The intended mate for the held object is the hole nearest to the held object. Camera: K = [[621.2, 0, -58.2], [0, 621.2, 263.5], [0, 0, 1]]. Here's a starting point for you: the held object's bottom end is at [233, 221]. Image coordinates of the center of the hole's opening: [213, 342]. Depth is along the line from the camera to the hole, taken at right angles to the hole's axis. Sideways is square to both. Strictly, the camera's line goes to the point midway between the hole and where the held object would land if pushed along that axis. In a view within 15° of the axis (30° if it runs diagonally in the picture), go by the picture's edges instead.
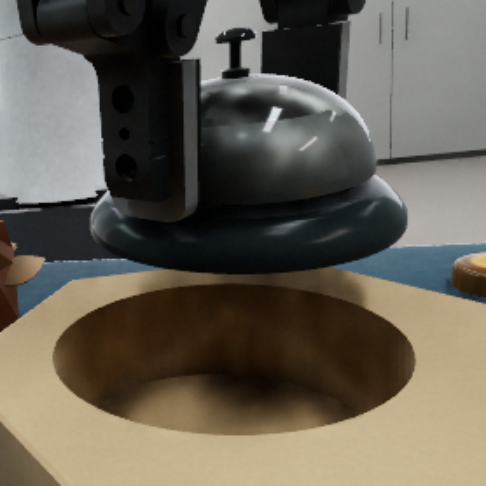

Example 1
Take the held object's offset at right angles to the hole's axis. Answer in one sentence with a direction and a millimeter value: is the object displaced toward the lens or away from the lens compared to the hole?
It is displaced 34.8 mm away from the lens.

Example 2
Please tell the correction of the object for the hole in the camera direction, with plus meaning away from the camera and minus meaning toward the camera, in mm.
-34.8 mm

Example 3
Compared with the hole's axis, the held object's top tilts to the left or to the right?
right

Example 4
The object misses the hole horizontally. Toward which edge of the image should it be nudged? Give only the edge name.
left

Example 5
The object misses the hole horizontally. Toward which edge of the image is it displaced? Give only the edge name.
right

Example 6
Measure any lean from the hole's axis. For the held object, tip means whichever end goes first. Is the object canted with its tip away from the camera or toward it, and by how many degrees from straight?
Tip away from the camera, 2°

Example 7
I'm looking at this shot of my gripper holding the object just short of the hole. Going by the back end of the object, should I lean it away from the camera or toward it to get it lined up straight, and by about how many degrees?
Away from the camera, 2°
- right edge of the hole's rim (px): [410, 341]
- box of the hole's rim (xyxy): [52, 284, 415, 434]
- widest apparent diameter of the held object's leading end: 316 px
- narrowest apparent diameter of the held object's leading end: 91 px
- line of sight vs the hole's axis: 64°
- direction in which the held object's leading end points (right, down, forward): [0.15, 0.93, 0.34]
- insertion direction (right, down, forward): [0.19, 0.94, 0.28]
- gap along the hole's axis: 22.1 mm
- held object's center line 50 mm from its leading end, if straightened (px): [223, 43]
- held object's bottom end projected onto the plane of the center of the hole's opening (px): [237, 291]
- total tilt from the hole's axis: 4°
